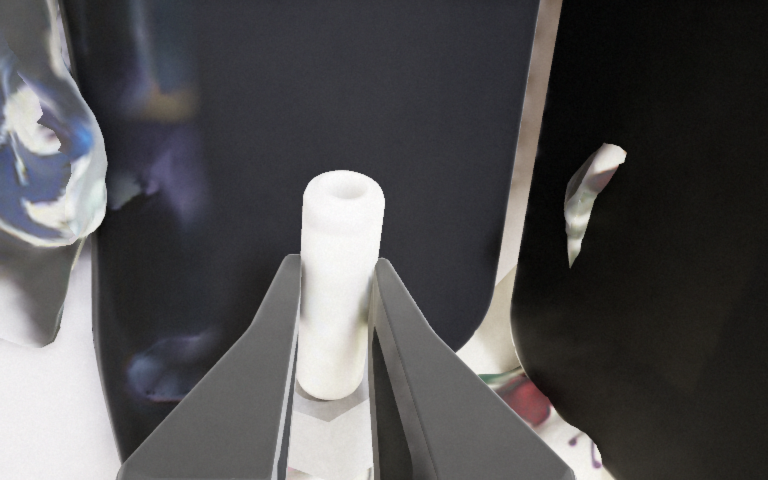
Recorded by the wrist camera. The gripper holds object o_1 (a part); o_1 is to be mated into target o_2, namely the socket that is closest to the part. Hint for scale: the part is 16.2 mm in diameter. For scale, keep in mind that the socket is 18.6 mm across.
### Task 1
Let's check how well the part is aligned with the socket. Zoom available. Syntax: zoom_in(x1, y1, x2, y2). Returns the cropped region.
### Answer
zoom_in(200, 130, 510, 440)
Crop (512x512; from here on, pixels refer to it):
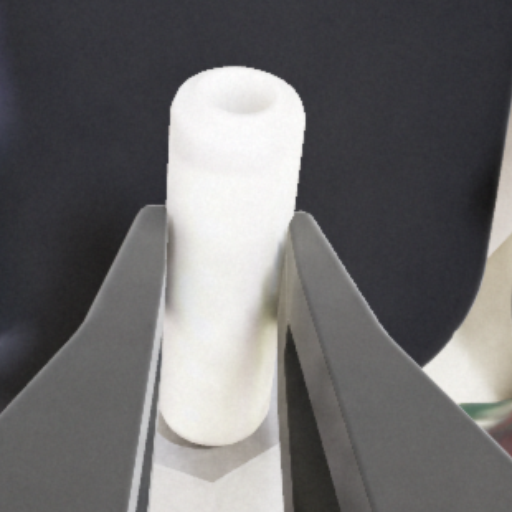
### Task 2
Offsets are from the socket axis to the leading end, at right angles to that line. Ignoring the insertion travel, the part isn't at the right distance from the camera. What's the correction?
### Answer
Move it farther from the camera.
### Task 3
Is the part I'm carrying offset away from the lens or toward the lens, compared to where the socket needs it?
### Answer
It's offset toward the lens.
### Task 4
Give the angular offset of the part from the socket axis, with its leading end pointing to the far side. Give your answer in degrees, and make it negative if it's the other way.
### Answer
2.4
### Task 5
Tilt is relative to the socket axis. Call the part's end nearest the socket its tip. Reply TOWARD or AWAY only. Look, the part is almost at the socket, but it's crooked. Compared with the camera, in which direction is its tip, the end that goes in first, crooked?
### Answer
AWAY
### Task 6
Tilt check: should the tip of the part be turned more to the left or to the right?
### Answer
right
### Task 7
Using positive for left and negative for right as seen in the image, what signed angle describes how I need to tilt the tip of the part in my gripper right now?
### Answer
-10.0°
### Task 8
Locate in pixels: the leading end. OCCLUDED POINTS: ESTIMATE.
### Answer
(212, 411)
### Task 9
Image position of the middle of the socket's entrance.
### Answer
(209, 400)
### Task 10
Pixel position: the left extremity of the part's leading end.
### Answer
(163, 415)
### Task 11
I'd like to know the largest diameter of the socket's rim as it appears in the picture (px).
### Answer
124 px
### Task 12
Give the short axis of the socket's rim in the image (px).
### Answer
92 px
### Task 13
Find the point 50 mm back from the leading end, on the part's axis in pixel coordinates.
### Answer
(235, 146)
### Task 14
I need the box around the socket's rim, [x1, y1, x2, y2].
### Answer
[147, 354, 271, 449]
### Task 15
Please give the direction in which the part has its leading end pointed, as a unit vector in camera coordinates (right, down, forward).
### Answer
[-0.10, 0.76, 0.64]
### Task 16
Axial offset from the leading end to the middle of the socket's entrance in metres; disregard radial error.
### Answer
0.0025 m
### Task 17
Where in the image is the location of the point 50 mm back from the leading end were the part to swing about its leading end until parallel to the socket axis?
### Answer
(162, 143)
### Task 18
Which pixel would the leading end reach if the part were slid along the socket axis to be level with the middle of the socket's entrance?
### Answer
(214, 422)
